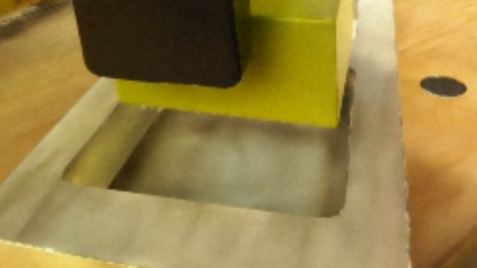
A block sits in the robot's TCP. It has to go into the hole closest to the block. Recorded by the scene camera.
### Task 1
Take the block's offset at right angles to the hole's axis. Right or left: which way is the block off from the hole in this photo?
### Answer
It's off to the right.
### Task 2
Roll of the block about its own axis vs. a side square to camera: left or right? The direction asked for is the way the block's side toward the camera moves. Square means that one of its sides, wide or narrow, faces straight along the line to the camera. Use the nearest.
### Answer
left
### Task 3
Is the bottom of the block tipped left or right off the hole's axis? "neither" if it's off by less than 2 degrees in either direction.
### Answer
neither
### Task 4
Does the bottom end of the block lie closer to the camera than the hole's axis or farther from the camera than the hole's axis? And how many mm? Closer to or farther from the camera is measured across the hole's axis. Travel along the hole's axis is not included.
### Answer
4.7 mm farther
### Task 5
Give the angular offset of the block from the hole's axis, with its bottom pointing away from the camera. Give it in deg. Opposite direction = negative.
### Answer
1.9
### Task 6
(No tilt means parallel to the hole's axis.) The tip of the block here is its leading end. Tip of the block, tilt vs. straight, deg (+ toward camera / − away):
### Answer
-1.9°
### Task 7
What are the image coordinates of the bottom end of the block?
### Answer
[244, 68]
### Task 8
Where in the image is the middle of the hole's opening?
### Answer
[225, 117]
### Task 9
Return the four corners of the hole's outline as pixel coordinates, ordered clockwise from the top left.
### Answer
[157, 55], [356, 68], [343, 225], [54, 181]
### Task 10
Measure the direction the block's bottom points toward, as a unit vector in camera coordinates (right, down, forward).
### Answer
[0.09, 0.92, 0.37]
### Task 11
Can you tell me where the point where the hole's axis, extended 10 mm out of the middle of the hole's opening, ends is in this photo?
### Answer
[221, 60]
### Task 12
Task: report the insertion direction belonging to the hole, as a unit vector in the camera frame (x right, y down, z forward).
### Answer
[0.09, 0.94, 0.34]
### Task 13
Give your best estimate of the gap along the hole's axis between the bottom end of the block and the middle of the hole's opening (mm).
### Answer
6.1
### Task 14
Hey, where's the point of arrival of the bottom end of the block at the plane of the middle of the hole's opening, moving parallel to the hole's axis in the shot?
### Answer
[246, 100]
